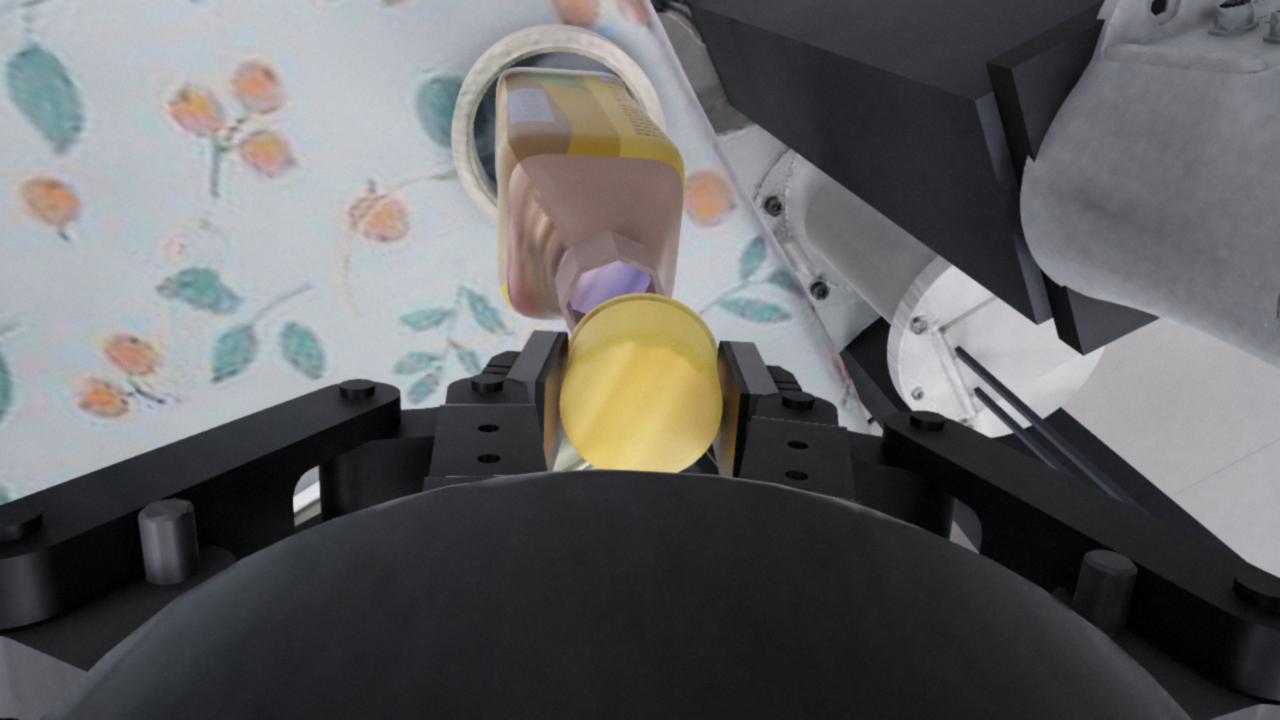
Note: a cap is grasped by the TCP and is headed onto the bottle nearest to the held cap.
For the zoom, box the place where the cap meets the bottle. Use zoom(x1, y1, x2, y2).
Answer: zoom(440, 190, 740, 490)
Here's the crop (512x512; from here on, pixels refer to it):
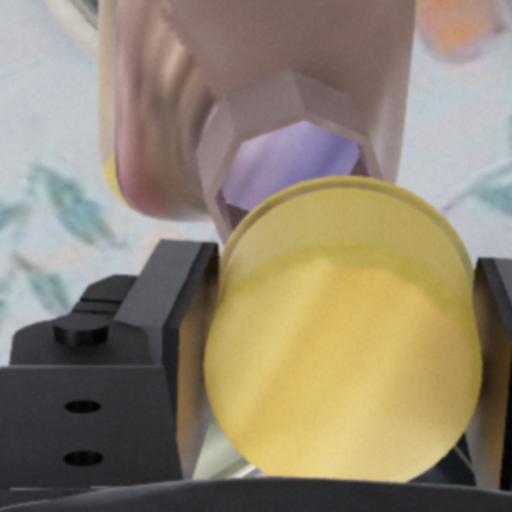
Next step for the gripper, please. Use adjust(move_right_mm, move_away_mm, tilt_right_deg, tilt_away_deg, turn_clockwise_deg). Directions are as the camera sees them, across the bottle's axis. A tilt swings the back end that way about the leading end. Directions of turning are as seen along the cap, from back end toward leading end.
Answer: adjust(-1.7, -0.5, 8, 7, 0)
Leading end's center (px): (345, 301)
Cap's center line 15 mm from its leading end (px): (343, 351)
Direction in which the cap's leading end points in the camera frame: [0.02, -0.38, 0.93]
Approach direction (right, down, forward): [-0.15, -0.44, 0.88]
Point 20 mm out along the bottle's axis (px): (317, 259)
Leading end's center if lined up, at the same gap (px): (331, 302)
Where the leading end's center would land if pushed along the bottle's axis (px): (310, 199)
